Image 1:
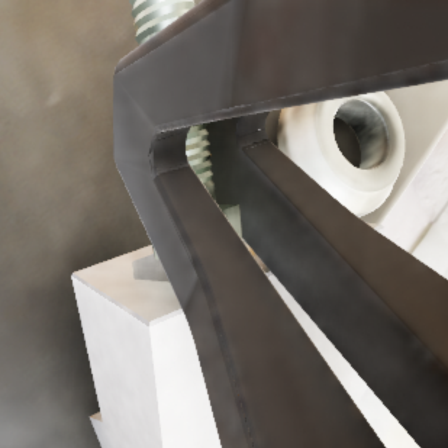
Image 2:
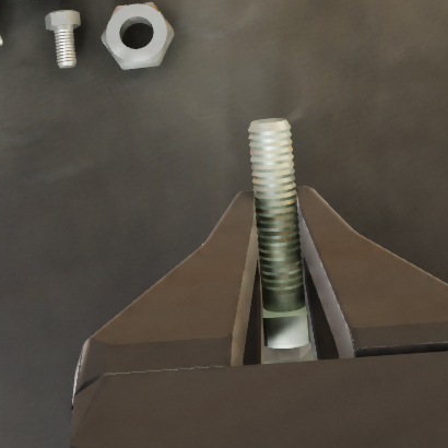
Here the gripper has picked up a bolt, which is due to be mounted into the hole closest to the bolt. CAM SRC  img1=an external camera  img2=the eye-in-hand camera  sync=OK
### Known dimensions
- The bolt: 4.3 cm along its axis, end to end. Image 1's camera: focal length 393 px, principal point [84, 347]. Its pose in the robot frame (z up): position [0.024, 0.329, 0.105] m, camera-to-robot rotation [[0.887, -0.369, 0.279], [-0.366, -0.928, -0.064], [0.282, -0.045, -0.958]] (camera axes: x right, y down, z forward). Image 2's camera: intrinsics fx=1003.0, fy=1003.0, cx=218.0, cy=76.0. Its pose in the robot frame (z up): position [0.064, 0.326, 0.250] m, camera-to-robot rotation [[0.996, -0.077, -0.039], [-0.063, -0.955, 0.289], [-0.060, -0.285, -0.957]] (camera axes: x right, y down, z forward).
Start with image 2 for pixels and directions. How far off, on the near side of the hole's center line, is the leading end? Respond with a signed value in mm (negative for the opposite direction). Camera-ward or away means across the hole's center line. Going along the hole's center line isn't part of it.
4
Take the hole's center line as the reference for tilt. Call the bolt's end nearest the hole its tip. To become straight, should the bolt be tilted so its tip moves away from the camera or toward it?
It should be tilted so its tip moves away from the camera.
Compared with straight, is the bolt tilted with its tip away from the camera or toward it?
It's tilted with its tip toward the camera.
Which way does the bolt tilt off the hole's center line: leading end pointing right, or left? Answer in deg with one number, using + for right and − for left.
1
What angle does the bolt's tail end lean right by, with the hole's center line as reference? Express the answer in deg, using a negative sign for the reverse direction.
-1
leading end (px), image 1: [195, 249]
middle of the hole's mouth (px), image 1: [173, 263]
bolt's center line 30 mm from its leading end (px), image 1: [166, 40]
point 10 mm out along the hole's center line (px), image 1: [169, 207]
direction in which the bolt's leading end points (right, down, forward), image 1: [0.25, 0.88, 0.41]
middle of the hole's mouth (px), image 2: [277, 342]
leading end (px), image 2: [287, 336]
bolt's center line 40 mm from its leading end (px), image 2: [270, 136]
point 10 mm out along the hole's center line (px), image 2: [273, 295]
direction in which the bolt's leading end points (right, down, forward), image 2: [0.09, 0.99, 0.07]
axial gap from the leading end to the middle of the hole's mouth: 3 mm
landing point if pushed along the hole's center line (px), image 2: [288, 350]
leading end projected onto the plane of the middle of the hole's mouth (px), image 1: [195, 265]
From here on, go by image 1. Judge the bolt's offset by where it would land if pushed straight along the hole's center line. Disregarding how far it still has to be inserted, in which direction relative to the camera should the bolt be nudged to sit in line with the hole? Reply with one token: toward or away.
away
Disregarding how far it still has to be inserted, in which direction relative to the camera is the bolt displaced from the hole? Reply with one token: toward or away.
toward
